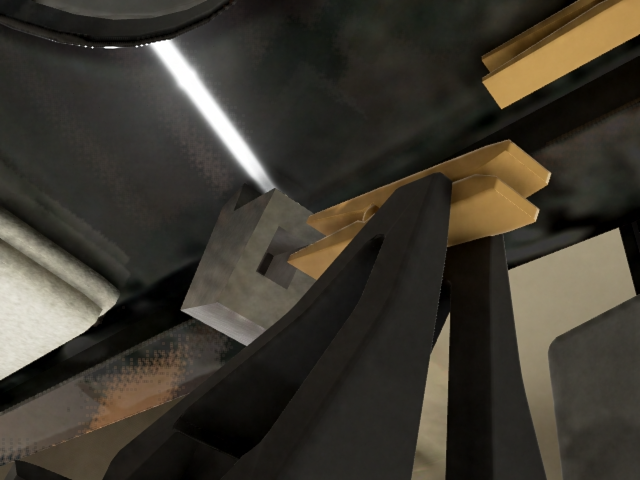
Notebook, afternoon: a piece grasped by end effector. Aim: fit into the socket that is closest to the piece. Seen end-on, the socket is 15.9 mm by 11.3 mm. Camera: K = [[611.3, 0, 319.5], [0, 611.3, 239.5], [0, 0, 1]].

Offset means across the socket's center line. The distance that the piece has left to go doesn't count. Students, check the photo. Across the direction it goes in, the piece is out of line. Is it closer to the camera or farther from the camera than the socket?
Farther
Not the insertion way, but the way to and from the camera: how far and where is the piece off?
2.2 mm too far from the camera
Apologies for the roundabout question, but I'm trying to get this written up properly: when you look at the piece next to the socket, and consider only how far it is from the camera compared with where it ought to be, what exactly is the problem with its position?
It's too far from the camera
